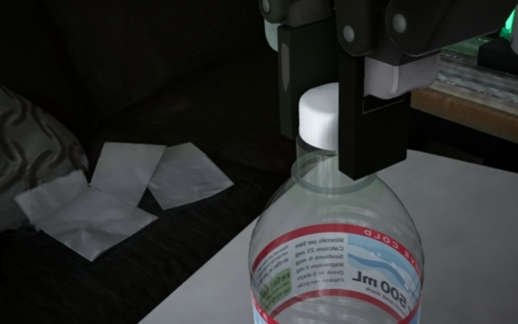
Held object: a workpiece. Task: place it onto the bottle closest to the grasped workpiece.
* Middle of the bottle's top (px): (333, 168)
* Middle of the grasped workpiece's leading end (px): (341, 130)
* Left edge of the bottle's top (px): (291, 168)
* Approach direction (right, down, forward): [0.08, 0.87, 0.49]
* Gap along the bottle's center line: 13 mm
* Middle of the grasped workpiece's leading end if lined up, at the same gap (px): (333, 133)
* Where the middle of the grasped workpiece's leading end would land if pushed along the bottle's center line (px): (342, 164)

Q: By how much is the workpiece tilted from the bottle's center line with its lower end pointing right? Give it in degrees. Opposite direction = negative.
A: 0

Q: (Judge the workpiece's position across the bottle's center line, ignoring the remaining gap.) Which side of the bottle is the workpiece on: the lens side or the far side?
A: the far side

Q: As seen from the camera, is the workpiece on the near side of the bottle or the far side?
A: far

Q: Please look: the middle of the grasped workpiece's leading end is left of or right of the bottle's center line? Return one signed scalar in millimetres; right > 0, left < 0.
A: 3

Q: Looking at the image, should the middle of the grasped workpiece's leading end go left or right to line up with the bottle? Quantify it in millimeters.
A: Left, 3 mm
